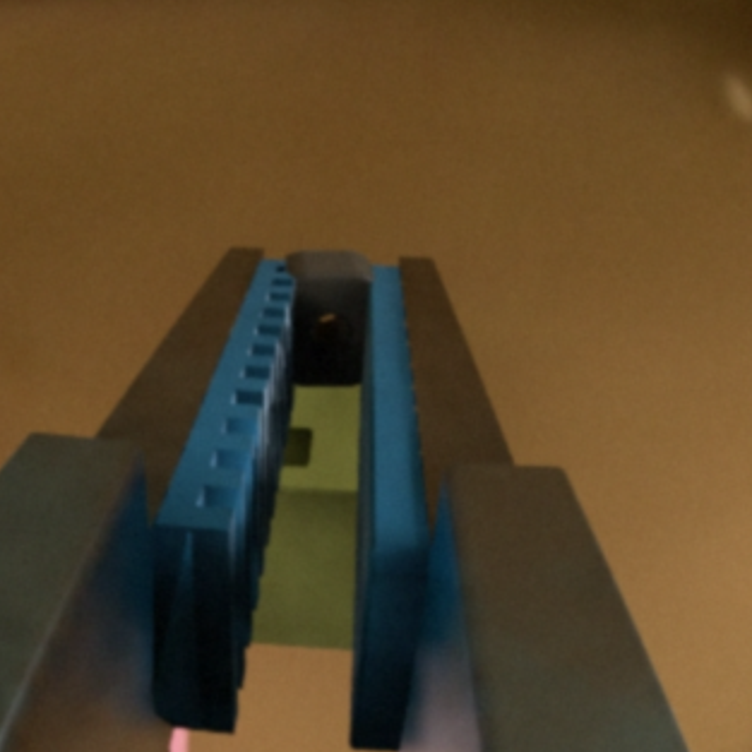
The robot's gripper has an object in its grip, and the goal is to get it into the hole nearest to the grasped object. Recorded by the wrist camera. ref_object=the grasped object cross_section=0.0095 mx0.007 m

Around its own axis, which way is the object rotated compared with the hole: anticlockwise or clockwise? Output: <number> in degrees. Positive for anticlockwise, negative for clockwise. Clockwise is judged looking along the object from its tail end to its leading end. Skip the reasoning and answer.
+8
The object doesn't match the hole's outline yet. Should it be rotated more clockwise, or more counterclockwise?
It should be rotated more clockwise.
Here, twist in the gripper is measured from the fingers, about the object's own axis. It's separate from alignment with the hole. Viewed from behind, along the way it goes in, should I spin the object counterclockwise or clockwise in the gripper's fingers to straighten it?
clockwise
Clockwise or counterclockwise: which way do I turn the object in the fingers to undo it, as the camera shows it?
clockwise
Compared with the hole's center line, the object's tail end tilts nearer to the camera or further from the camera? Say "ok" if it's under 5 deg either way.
ok
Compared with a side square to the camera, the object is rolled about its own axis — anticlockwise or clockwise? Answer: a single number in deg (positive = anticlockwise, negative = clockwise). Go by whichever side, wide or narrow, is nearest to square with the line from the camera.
+6
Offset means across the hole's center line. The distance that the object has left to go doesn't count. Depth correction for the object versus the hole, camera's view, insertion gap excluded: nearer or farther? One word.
farther
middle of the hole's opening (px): (267, 444)
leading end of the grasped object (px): (324, 372)
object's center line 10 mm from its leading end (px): (328, 284)
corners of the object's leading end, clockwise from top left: (279, 356), (363, 356), (371, 388), (282, 389)
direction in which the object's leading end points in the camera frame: [-0.04, 0.90, 0.44]
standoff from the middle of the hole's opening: 14.0 mm
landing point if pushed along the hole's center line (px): (320, 477)
